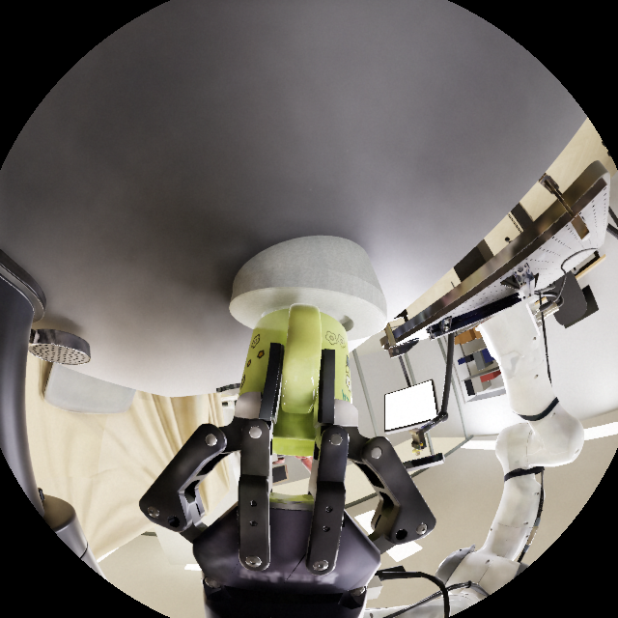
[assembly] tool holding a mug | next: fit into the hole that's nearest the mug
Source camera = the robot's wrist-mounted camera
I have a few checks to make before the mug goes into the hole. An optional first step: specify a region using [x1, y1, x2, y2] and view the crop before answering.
[160, 240, 400, 480]
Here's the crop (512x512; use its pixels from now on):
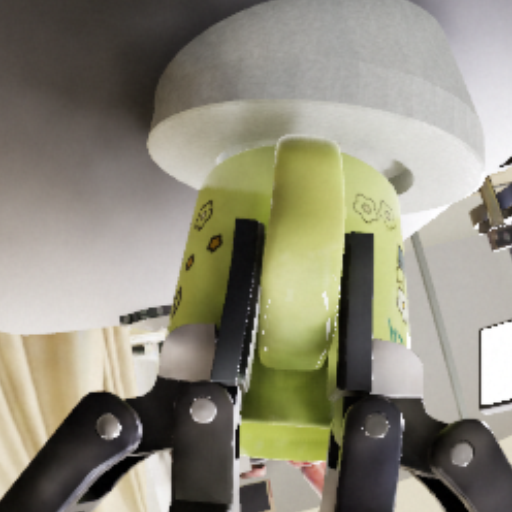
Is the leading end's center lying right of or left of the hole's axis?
Left
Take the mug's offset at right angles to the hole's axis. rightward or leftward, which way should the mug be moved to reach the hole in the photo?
rightward
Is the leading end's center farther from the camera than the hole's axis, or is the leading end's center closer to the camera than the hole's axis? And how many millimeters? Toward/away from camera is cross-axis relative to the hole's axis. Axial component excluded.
Hard to tell from this view: somewhere between 16.0 mm closer and 4.0 mm closer. I'd look again from closer, or from another side.
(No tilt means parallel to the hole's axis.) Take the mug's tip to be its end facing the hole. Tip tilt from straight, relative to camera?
21° away from the camera.
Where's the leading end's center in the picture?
[298, 210]
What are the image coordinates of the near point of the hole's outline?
[319, 140]
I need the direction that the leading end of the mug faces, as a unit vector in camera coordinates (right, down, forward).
[0.04, -0.74, 0.68]
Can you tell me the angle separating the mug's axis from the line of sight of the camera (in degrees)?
55 degrees
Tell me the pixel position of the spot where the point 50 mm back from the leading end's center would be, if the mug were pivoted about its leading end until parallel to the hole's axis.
[286, 331]
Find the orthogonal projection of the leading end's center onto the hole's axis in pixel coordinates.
[310, 216]
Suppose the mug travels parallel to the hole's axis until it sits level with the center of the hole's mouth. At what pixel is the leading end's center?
[302, 170]
